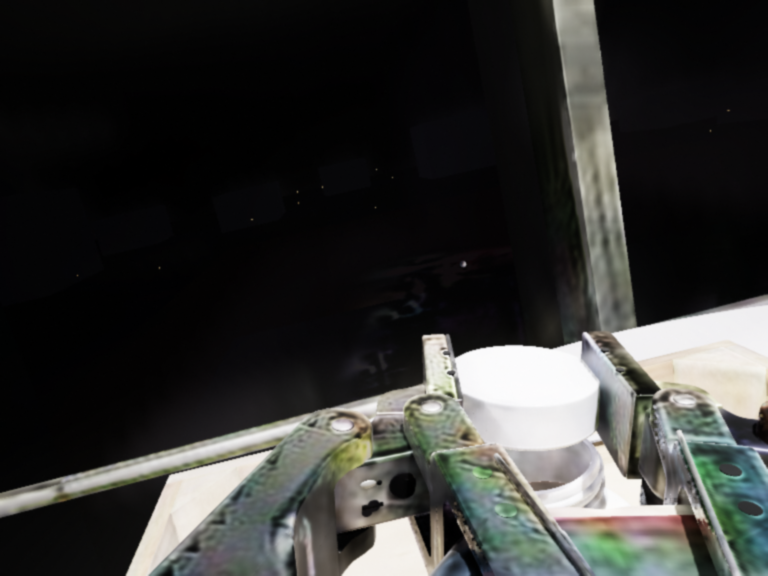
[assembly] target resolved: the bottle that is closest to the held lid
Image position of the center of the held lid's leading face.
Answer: (520, 412)
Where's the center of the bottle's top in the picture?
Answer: (531, 457)
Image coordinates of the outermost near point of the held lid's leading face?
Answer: (526, 451)
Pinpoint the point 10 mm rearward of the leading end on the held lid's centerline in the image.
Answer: (520, 377)
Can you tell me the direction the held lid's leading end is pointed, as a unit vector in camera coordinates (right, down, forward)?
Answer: [0.04, 0.97, 0.26]
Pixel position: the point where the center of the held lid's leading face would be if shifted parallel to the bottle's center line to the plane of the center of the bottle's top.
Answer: (528, 463)
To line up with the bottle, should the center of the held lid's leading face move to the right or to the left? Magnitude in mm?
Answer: Right, 1.3 mm
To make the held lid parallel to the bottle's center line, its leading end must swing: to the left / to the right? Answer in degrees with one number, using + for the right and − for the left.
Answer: 9
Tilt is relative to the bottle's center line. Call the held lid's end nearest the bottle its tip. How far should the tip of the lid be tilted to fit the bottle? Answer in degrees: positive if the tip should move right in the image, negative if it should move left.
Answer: +9°
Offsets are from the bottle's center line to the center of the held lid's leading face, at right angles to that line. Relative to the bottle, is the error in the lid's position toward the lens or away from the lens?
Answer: Toward the lens
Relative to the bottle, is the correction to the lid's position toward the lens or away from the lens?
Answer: Away from the lens
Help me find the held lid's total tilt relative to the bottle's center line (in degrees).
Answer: 9 deg
